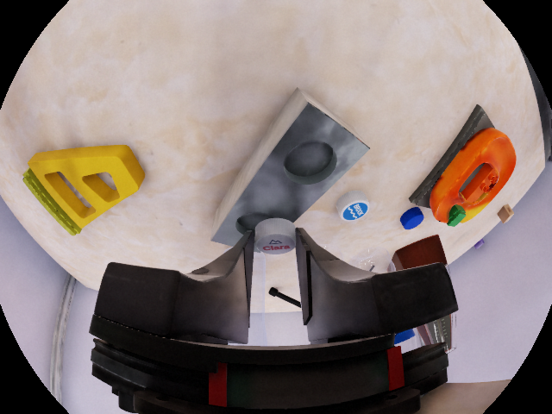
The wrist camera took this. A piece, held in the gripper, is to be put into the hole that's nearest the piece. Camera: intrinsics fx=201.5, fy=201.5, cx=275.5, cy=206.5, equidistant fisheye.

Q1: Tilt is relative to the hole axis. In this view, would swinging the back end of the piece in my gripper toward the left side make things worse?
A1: Yes
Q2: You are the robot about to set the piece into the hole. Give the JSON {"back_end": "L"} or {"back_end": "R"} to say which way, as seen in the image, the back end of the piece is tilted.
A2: {"back_end": "L"}
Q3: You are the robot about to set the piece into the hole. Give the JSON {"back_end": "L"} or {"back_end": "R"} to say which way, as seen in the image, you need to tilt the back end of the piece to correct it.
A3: {"back_end": "R"}
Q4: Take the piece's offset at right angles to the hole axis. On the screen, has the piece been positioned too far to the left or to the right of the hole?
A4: It has been positioned too far to the right.
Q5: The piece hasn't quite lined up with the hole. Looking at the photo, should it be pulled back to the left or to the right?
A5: It should be pulled back to the left.
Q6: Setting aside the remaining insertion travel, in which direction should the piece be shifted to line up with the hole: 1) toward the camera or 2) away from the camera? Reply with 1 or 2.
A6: 1
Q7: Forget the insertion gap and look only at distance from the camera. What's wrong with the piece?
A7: Too far from the camera.
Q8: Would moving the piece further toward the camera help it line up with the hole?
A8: Yes
